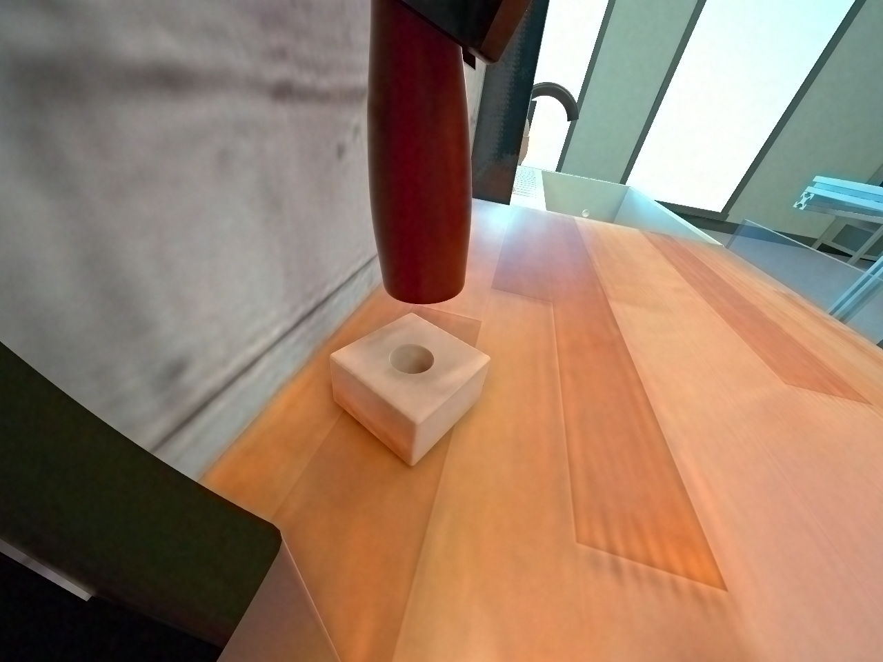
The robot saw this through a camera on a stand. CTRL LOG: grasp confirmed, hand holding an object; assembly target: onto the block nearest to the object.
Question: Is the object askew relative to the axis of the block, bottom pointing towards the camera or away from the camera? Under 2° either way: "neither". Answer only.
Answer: neither
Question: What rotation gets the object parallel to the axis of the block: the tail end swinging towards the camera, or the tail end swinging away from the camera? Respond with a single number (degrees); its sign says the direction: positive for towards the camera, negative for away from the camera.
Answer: -1
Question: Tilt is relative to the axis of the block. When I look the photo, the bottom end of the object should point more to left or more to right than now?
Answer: left
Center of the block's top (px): (414, 355)
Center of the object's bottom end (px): (424, 284)
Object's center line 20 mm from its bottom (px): (420, 183)
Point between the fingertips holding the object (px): (389, 18)
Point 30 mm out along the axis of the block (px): (426, 240)
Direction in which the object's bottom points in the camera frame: [0.00, 0.80, 0.60]
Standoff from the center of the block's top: 2.05 cm
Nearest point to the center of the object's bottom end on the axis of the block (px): (421, 283)
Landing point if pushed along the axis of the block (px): (416, 356)
